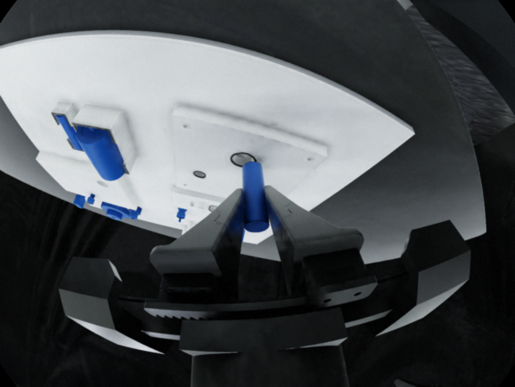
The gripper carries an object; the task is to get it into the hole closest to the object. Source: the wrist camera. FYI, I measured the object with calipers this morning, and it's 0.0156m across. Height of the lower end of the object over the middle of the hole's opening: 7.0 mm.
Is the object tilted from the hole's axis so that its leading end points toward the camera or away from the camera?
away

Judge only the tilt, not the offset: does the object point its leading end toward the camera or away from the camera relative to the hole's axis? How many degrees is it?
away, 13°

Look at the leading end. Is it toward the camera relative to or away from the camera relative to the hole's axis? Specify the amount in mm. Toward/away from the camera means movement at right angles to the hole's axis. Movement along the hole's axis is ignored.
toward, 1.6 mm

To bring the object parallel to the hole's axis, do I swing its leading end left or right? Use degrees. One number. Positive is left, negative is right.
-8

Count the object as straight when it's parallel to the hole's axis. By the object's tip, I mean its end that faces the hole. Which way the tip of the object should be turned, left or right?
It should be turned to the right.

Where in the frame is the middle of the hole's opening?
(243, 160)

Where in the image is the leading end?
(252, 168)

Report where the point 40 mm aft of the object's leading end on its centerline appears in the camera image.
(255, 214)

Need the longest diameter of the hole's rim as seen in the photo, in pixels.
22 px

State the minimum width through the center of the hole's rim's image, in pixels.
12 px

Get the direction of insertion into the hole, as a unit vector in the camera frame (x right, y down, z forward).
[0.10, -0.89, 0.44]

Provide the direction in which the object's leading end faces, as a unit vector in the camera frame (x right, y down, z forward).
[-0.07, -0.79, 0.61]

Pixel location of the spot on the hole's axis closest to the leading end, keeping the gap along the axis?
(242, 168)

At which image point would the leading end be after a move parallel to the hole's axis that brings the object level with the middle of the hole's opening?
(253, 160)

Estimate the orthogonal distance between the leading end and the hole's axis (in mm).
7.8 mm
